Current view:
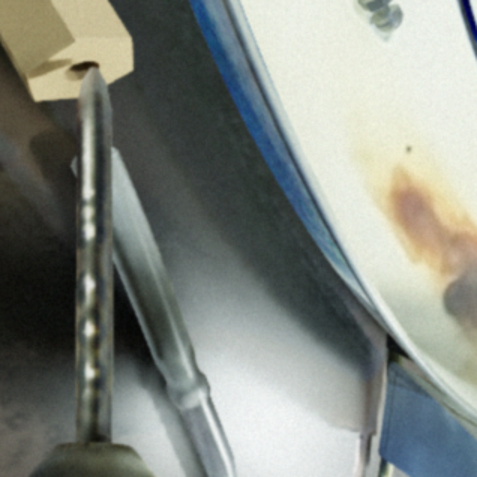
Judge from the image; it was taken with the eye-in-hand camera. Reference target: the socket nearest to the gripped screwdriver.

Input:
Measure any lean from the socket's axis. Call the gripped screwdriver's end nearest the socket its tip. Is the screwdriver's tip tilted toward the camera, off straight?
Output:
No.
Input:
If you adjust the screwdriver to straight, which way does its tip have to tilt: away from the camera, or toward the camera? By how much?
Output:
Toward the camera, 12 degrees
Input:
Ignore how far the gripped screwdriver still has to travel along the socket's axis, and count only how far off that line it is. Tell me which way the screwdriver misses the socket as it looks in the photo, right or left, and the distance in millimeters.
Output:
Right, 1.5 millimeters
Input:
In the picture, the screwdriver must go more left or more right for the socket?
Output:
More left
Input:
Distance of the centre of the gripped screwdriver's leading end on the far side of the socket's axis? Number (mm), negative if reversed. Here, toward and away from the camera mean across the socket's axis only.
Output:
-3.6
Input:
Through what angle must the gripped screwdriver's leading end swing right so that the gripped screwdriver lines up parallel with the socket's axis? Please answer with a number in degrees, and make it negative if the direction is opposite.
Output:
-20
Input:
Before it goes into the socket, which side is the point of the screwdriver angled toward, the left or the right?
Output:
It's angled toward the right.
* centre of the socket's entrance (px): [81, 71]
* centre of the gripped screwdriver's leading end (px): [94, 69]
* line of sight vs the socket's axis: 59°
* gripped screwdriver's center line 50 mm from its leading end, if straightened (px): [247, 401]
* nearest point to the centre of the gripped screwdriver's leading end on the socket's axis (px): [89, 84]
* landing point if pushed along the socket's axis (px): [86, 55]
